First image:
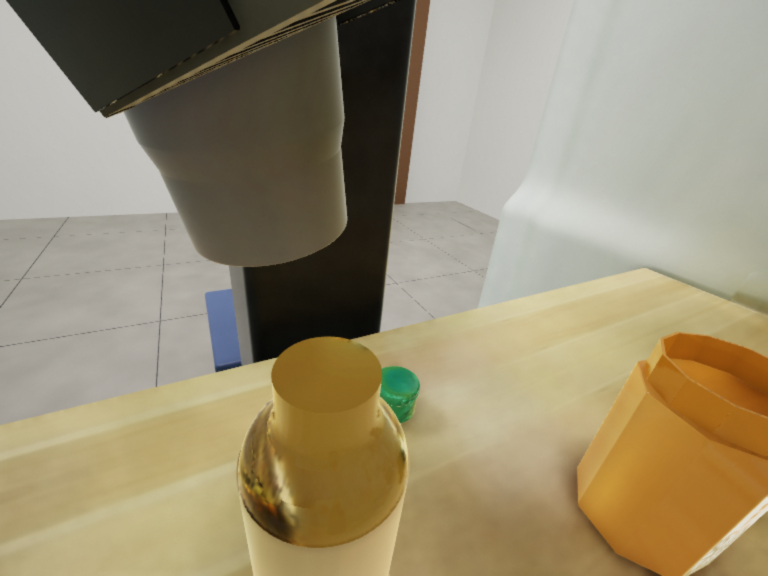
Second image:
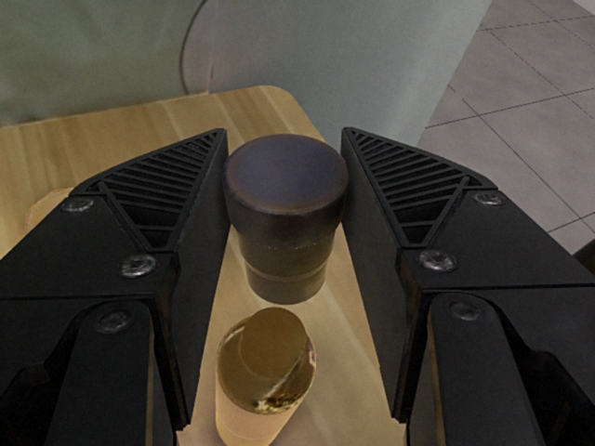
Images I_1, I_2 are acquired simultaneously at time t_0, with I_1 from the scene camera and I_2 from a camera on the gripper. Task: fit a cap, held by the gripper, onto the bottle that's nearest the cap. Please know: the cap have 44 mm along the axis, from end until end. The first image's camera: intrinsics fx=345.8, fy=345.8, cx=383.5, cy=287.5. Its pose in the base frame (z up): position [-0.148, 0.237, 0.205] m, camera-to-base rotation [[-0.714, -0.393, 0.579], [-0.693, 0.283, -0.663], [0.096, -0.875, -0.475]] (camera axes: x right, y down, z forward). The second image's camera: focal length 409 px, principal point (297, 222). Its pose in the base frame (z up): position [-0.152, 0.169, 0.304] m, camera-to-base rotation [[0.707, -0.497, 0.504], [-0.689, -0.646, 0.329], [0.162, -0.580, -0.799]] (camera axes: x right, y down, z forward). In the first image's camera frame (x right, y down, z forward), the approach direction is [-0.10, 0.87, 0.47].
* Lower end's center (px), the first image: (273, 226)
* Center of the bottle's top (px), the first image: (327, 369)
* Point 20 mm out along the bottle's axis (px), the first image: (329, 293)
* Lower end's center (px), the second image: (286, 271)
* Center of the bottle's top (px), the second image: (274, 336)
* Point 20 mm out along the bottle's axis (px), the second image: (281, 316)
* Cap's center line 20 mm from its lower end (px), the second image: (285, 232)
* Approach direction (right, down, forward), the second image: [-0.16, 0.58, 0.80]
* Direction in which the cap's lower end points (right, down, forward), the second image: [-0.01, 0.68, 0.73]
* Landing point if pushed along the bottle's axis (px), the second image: (274, 311)
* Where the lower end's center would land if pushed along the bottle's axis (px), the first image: (281, 368)

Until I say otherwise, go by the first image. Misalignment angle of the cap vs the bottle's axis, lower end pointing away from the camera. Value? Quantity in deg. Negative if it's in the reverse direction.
+7

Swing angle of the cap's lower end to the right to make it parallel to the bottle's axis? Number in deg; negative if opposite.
-9
